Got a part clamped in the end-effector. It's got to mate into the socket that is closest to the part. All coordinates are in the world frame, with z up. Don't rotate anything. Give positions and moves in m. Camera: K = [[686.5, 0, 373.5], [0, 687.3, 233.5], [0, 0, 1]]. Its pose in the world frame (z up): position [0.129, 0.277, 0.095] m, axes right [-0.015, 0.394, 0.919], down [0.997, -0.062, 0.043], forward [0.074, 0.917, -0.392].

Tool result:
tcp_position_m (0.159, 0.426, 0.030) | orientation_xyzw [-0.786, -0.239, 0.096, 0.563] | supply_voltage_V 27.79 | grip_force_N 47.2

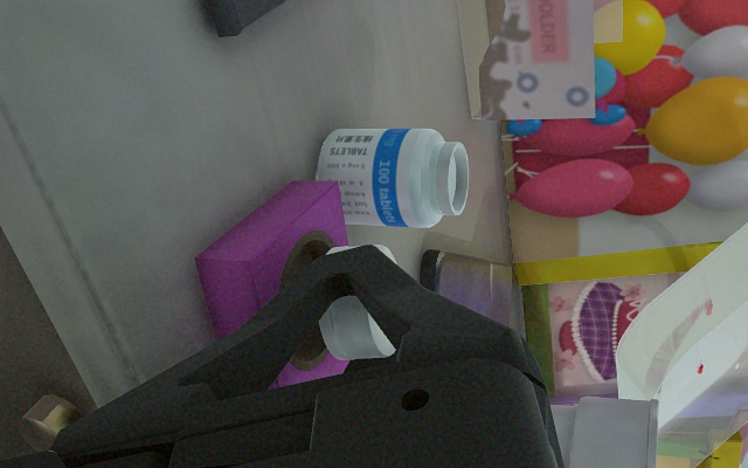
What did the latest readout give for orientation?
[-0.786, -0.239, 0.096, 0.563]

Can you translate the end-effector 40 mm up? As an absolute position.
(0.159, 0.426, 0.070)
